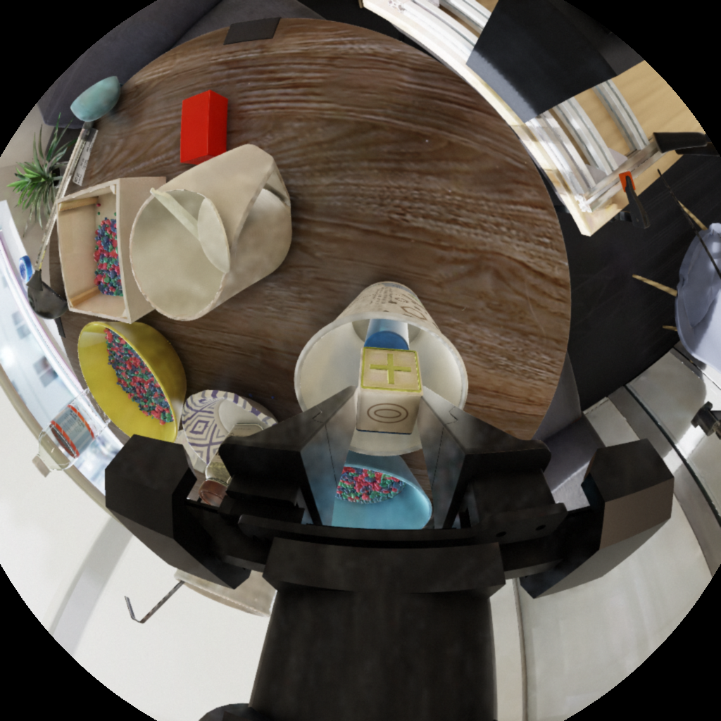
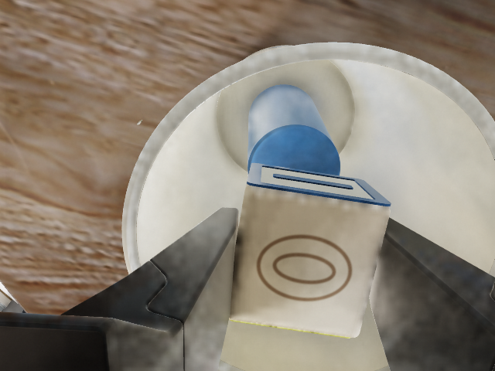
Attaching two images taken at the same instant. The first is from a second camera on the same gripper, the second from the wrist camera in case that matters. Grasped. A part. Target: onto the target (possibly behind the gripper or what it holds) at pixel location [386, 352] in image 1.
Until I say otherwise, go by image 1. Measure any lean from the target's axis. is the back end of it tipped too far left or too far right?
right
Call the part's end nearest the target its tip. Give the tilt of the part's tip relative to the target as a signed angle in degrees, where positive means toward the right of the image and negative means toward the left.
-2°
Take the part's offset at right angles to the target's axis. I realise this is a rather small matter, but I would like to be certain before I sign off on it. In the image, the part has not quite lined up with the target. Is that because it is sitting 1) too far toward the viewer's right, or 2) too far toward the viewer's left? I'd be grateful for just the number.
1
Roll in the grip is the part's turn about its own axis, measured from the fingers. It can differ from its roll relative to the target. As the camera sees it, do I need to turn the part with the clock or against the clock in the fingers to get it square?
against
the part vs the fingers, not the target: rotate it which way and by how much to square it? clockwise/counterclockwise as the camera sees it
counterclockwise, 7°
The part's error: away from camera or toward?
Toward the camera.
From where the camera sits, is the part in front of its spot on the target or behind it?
in front
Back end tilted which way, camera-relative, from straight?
Away from the camera.
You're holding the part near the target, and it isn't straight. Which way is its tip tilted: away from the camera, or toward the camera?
toward
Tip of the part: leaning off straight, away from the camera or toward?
Toward
